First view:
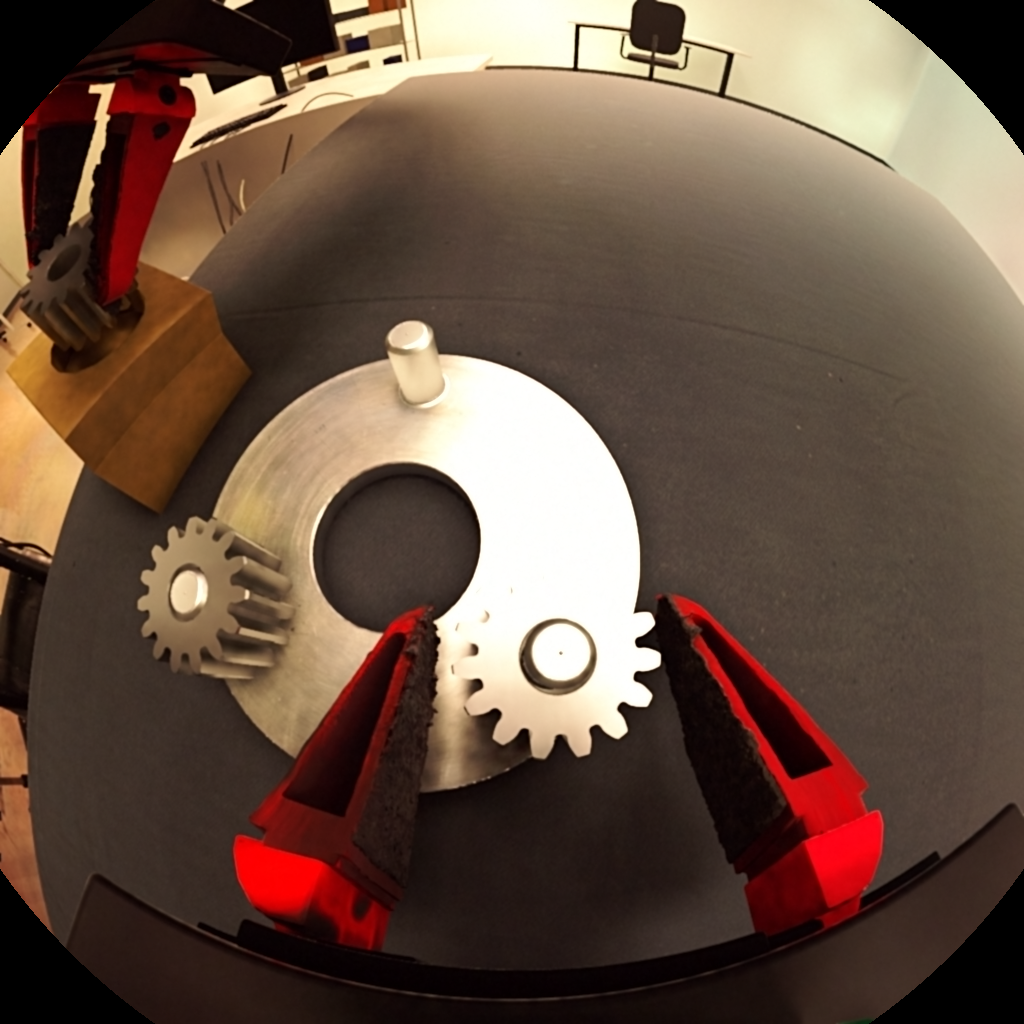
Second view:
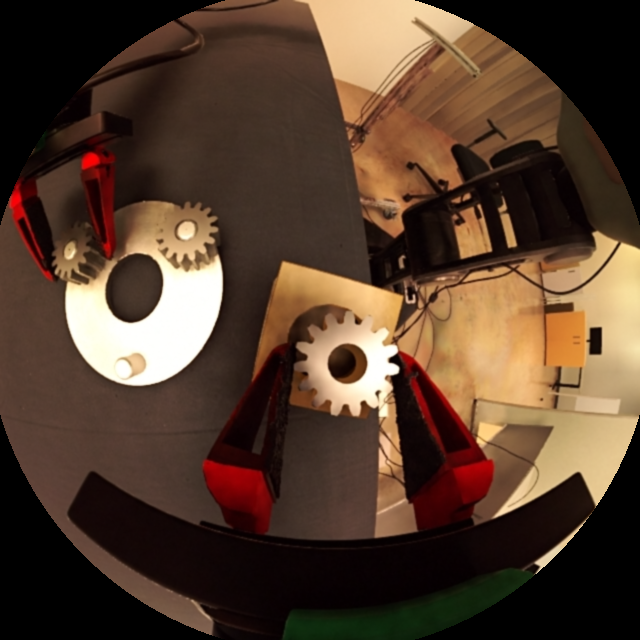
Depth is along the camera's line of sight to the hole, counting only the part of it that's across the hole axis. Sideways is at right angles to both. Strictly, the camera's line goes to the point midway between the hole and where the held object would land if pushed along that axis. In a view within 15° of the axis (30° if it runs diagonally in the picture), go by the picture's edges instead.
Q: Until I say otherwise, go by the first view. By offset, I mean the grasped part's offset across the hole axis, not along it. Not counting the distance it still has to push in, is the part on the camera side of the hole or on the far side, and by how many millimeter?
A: On the far side, 8.2 mm.
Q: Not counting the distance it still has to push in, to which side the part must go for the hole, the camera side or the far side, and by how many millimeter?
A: To the camera side, 8.2 mm.
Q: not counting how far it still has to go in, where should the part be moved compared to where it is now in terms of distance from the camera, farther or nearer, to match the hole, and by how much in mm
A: nearer, 8.2 mm
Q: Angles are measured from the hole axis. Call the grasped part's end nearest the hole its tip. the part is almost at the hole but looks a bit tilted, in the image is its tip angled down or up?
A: its tip is angled up.
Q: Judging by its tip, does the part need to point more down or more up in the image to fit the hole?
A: down
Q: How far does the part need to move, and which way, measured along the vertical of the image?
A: 3.5 mm toward the bottom
